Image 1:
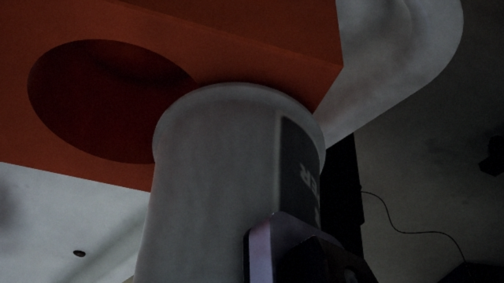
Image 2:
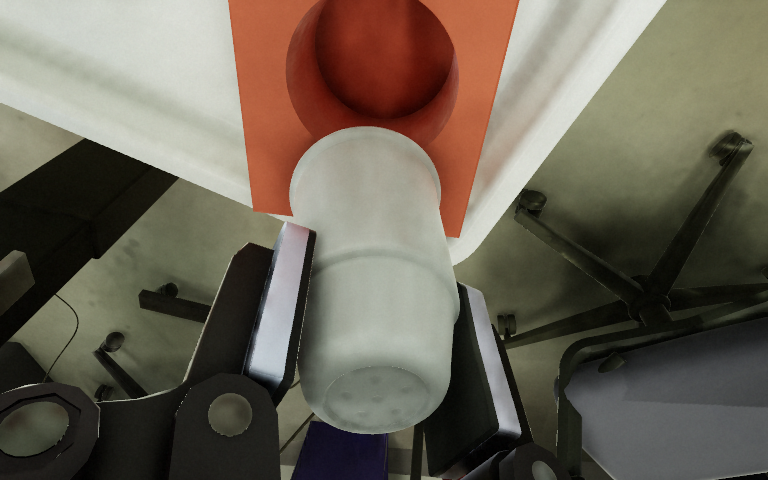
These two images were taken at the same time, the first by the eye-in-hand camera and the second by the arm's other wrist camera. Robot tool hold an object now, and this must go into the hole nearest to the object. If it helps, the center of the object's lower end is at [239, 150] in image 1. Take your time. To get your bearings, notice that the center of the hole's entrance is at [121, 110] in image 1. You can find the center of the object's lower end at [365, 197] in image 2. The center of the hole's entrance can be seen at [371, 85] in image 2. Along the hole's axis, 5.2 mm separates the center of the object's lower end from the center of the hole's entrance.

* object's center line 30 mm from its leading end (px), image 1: [232, 240]
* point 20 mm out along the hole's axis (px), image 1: [103, 171]
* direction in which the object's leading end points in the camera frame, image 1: [0.03, -0.66, 0.75]
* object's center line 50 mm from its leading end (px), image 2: [372, 310]
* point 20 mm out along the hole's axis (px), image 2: [361, 111]
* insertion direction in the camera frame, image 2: [0.09, -0.60, 0.79]
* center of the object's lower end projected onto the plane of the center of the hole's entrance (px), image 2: [367, 188]
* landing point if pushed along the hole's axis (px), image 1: [240, 136]
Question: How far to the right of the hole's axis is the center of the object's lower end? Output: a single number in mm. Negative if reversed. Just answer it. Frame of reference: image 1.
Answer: 33
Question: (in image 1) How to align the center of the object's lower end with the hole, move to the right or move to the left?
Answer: left
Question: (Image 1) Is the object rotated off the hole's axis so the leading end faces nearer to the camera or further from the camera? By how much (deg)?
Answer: further, 8.9°
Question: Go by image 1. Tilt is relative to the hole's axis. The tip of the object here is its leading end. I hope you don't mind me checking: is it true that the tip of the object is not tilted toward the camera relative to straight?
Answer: Yes
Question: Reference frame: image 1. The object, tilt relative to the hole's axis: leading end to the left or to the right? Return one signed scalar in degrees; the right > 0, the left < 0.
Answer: 1.8
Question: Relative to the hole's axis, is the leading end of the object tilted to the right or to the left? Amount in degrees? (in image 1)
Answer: right, 1.8°
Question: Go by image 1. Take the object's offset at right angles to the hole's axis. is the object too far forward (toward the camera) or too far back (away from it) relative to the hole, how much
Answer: too far back, 2 mm
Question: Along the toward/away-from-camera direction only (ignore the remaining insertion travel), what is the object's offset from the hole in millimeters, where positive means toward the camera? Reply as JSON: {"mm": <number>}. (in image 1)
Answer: {"mm": -2}
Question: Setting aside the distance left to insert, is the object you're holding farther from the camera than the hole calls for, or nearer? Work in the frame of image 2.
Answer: Farther
